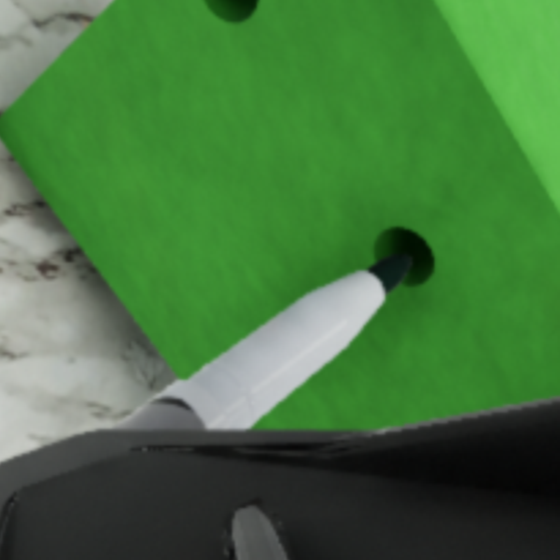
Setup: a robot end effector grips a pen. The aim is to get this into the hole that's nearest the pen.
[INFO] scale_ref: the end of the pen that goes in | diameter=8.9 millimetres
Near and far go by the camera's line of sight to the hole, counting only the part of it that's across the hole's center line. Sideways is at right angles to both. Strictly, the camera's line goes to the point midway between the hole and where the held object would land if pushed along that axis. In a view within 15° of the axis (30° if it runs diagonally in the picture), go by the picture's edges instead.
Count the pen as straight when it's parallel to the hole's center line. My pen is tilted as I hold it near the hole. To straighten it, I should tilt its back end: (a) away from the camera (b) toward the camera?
b

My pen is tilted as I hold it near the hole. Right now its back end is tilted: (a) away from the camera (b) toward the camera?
a

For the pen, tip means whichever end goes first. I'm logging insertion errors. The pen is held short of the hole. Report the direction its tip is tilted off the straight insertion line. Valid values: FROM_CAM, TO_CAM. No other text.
TO_CAM

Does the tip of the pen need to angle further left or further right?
Further left

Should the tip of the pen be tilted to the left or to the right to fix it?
The tip should be tilted to the left.

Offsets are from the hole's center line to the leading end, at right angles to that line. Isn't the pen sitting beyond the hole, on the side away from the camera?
No

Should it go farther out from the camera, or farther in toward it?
Farther out from the camera, 4.0 mm.

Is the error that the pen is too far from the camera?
No
